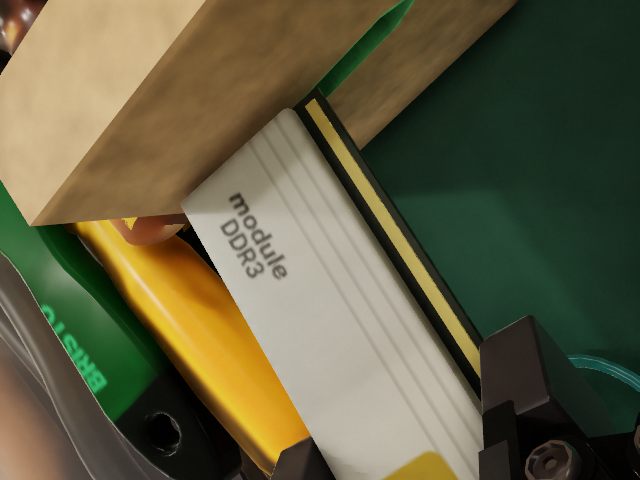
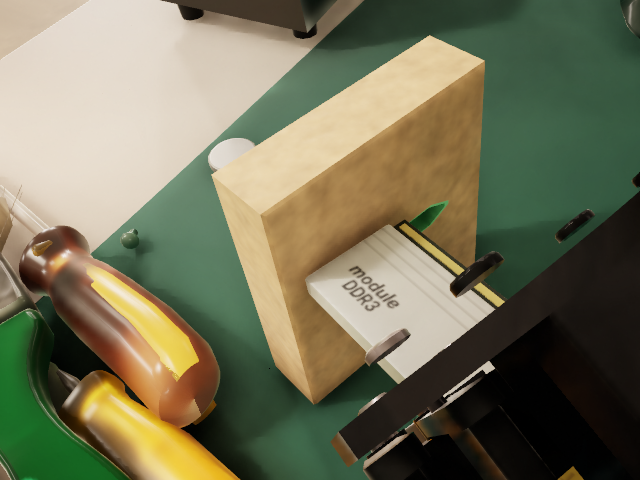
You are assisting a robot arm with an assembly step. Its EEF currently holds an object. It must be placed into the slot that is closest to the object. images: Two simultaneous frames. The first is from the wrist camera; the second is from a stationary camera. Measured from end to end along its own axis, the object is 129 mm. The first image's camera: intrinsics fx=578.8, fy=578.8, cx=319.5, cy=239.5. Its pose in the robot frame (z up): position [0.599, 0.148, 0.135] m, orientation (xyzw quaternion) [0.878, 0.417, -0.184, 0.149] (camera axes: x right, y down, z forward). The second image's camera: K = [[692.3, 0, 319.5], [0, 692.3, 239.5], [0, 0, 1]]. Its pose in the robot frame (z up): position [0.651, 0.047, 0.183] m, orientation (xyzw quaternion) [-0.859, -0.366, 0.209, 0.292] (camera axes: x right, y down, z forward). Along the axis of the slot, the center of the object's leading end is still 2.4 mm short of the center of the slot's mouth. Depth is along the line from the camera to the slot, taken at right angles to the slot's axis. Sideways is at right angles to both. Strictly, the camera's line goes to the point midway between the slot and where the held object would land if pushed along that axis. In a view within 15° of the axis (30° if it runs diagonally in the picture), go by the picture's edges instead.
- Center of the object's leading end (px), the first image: x=248, y=148
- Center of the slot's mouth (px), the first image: x=343, y=68
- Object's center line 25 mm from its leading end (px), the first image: x=328, y=279
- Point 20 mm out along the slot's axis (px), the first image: x=417, y=158
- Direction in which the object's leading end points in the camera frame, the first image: [-0.51, -0.84, 0.19]
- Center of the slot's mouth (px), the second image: x=403, y=236
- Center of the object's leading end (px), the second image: x=356, y=252
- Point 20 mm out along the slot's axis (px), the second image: x=460, y=276
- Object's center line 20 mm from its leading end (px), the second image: x=410, y=300
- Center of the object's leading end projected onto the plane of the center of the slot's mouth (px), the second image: x=349, y=246
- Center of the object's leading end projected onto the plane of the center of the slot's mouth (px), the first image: x=240, y=137
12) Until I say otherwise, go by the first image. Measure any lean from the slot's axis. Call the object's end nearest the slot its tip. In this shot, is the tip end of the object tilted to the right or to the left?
It's tilted to the right.
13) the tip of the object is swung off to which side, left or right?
right
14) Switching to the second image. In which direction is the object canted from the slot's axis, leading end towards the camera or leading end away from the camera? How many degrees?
3.8° away
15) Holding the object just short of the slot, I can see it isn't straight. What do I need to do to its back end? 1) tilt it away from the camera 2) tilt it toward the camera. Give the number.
1
